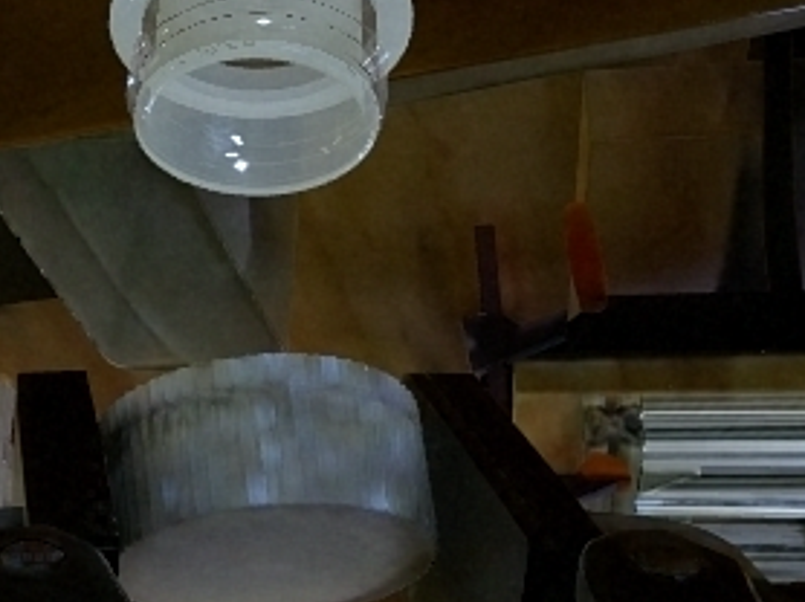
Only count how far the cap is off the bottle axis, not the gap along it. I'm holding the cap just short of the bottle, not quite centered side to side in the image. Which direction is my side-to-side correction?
Leftward.
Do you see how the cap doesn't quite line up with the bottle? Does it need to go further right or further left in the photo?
It needs to go further left.
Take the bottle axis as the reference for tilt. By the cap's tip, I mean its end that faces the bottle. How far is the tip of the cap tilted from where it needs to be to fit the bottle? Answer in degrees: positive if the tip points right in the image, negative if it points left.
-9°
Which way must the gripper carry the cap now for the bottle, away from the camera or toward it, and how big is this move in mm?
Toward the camera, 3.9 mm.
